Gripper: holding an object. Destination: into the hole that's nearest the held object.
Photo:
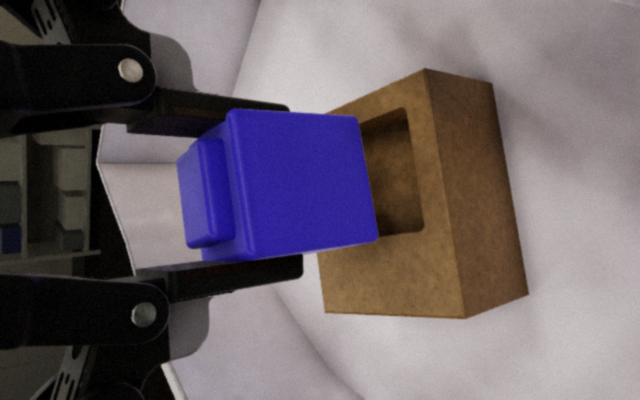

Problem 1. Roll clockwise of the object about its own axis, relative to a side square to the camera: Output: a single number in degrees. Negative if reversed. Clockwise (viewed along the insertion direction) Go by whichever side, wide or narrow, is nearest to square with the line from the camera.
-11

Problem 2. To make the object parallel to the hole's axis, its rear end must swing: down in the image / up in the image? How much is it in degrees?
Up, 1°

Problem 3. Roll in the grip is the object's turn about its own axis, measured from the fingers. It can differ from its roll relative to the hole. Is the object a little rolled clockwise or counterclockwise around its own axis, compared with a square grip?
Counterclockwise

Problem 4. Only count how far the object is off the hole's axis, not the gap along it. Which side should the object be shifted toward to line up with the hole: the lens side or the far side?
the lens side

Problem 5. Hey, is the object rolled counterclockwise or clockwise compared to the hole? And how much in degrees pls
Counterclockwise, 3°

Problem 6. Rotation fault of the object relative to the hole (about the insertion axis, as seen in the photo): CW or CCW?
CCW

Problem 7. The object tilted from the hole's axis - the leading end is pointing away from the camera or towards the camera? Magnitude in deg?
Towards, 6°

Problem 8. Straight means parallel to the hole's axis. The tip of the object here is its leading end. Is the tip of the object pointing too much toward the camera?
Yes
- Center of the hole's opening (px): [373, 178]
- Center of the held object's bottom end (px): [337, 188]
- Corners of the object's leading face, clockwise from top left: [301, 146], [360, 113], [382, 240], [317, 252]
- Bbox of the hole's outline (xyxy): [331, 105, 425, 241]
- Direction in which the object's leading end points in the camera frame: [0.82, -0.06, 0.57]
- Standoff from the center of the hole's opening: 11.9 mm
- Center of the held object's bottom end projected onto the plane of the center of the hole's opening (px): [364, 187]
